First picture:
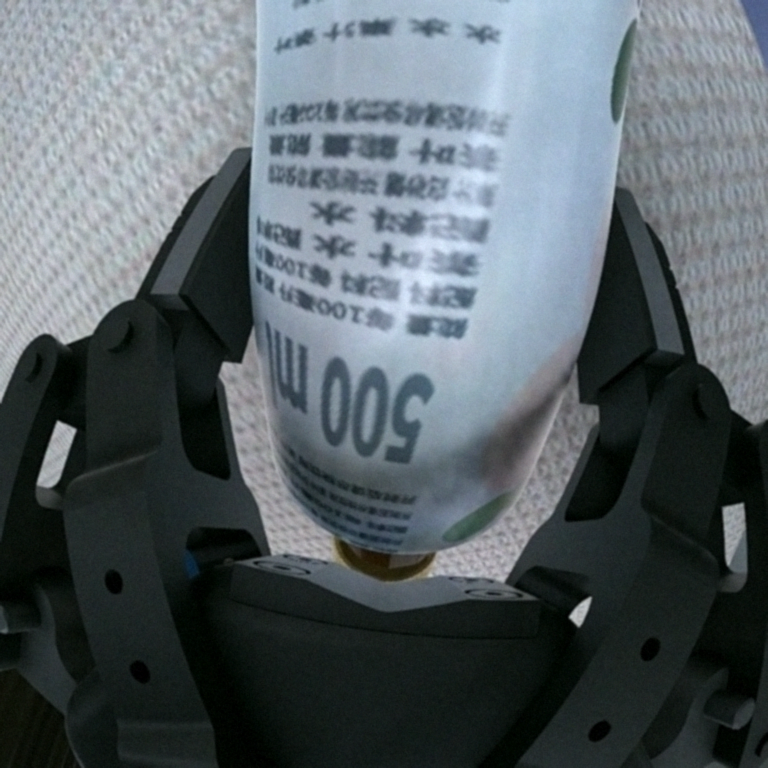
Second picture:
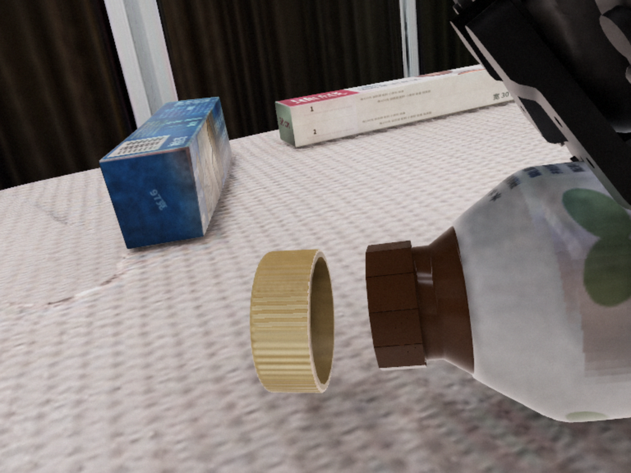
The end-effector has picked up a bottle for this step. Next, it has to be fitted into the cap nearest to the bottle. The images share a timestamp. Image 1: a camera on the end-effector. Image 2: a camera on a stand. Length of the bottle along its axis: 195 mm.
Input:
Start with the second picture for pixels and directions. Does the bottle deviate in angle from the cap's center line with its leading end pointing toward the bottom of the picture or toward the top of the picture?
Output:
down
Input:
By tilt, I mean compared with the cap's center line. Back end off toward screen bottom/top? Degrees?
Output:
Toward screen top, 4°
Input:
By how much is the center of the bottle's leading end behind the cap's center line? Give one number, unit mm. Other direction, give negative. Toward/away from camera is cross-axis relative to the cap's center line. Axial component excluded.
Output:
-3
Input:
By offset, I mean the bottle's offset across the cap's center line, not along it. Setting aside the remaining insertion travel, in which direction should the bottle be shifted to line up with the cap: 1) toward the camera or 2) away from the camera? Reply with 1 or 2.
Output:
2
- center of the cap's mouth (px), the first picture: (386, 535)
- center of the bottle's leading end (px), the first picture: (391, 522)
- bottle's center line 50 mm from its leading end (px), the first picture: (407, 405)
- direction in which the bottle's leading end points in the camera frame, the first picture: [-0.05, 0.78, 0.62]
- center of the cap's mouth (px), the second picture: (323, 319)
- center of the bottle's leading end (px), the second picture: (375, 307)
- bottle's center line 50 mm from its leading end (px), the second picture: (580, 287)
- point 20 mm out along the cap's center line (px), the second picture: (398, 317)
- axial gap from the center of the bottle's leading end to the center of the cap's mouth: 14 mm
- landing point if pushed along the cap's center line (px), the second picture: (321, 308)
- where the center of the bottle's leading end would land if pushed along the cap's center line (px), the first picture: (387, 544)
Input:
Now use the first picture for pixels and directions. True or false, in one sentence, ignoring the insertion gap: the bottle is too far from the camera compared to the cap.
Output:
False, it is not too far from the camera.
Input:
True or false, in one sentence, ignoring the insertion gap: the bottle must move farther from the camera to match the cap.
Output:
True, it must move farther from the camera.
